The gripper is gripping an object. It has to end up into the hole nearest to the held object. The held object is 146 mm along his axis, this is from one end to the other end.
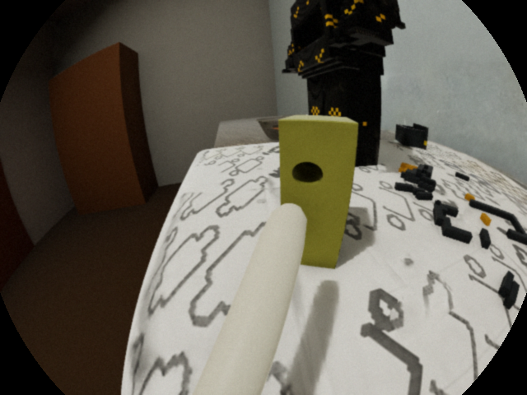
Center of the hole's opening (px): [307, 173]
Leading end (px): [291, 209]
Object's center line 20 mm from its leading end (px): [274, 264]
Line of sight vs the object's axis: 45°
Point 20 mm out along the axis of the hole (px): [301, 193]
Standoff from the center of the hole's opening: 28 mm
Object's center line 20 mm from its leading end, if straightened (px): [273, 252]
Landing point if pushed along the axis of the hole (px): [302, 177]
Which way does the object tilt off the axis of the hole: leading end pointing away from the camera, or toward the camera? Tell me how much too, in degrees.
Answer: 13° toward
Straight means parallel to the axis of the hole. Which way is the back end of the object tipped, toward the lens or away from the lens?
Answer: Away from the lens
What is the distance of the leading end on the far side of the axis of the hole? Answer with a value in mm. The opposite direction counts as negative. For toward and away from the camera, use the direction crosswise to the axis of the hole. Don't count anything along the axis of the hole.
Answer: +2
